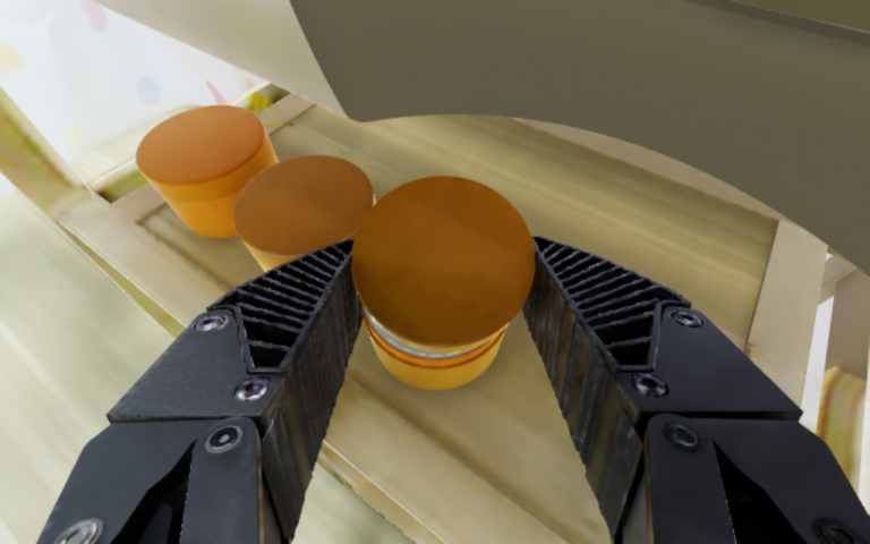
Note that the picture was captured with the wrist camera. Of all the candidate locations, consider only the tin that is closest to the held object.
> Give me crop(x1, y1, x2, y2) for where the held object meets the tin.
crop(290, 110, 580, 400)
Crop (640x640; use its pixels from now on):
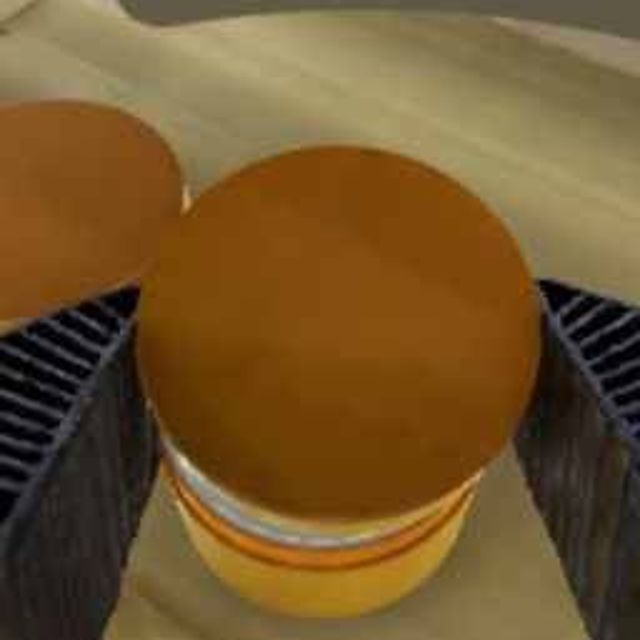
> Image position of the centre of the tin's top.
(322, 390)
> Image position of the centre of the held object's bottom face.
(337, 348)
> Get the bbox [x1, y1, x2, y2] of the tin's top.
[155, 263, 489, 547]
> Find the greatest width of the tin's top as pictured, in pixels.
334 px
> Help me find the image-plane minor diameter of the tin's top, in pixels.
284 px
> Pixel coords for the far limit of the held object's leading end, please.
(336, 184)
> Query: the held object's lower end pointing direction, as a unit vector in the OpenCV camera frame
[0.02, 0.33, 0.94]
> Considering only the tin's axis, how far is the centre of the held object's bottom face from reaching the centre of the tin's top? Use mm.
11 mm
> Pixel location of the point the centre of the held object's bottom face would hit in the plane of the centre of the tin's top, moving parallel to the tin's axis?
(336, 390)
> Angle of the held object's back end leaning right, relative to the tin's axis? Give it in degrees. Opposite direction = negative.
-1
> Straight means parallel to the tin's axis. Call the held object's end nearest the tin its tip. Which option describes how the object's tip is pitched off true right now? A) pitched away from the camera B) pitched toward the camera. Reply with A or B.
A
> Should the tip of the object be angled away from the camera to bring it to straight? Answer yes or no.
no
